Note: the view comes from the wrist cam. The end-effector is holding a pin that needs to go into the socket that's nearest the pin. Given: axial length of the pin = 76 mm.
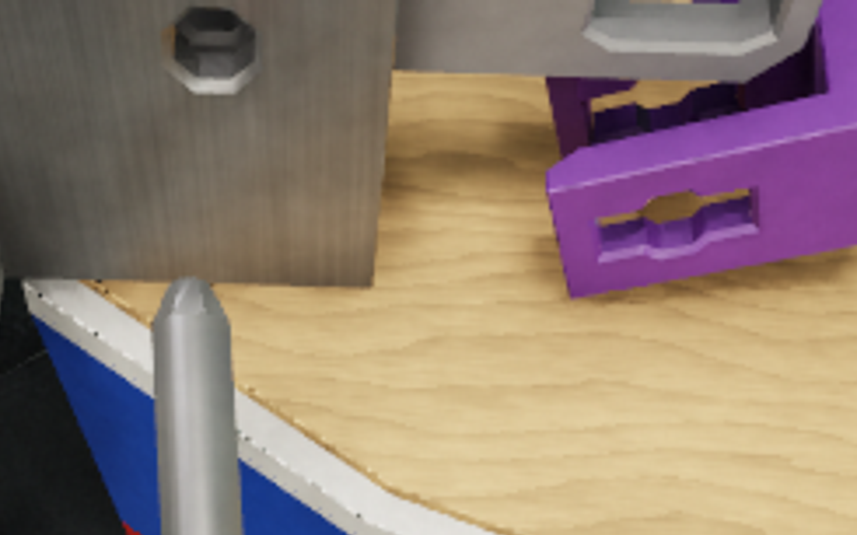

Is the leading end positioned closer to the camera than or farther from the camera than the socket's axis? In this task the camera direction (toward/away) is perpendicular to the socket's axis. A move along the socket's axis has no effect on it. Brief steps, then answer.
Leading end at x=188, y=285, socket at x=213, y=50
Gap along the axis ≈ 30.9 mm
Pushed straight in, it lands at x=211, y=67
Its miss has a component of 17.0 px farther from the camera
Scale that way ≈ 7.47 px/mm
Offset = 17.0 / 7.47 = 2.3 mm
=> farther
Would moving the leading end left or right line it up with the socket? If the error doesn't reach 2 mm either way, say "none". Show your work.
Leading end at x=188, y=285, socket at x=213, y=50
Gap along the axis ≈ 30.9 mm
Pushed straight in, it lands at x=211, y=67
Its miss has a component of 0.2 px left
Scale that way ≈ 9.04 px/mm
Offset = 0.2 / 9.04 = 0.0 mm
=> none
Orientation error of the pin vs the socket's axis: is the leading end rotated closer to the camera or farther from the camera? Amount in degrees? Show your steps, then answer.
Leading end at x=188, y=285
20 mm back along its center line: x=199, y=471
If it were straight, that would be at x=172, y=448
The difference has a component of 26.0 px farther from the camera
At about 5.7 px/mm, that's 26.0 / 5.7 = 4.6 mm
Its tail end leans asin(4.6 / 20) = 13° that way, so its leading end points closer to the camera
=> closer, 13°
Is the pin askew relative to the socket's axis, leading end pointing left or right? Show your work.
Leading end at x=188, y=285
20 mm back along its center line: x=199, y=471
If it were straight, that would be at x=172, y=448
The difference has a component of 29.6 px right
At about 10.19 px/mm, that's 29.6 / 10.19 = 2.9 mm
Its tail end leans asin(2.9 / 20) = 8° that way, so its leading end points left
=> left
